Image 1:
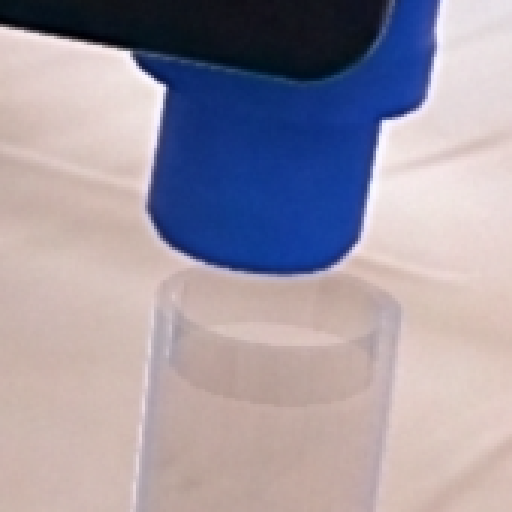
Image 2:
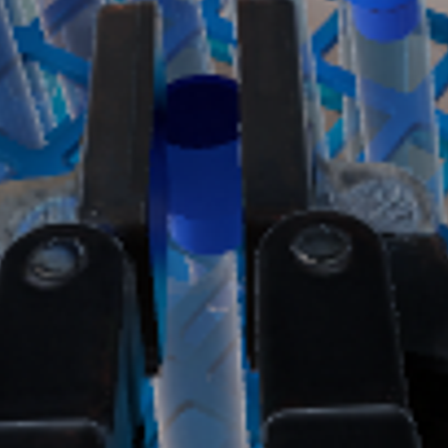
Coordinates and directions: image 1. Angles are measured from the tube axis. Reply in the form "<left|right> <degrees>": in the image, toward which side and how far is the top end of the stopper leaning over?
right 3.6

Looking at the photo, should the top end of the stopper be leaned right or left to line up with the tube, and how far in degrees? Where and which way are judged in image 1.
Left, 3.6°

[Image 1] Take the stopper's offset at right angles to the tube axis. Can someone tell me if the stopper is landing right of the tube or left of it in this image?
It's landing left of it.

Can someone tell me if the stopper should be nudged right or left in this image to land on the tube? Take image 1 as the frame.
It should be nudged right.

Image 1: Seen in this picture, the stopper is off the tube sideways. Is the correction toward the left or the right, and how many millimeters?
Toward the right, 2 mm

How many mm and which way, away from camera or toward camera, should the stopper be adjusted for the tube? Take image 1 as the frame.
3 mm away from the camera.
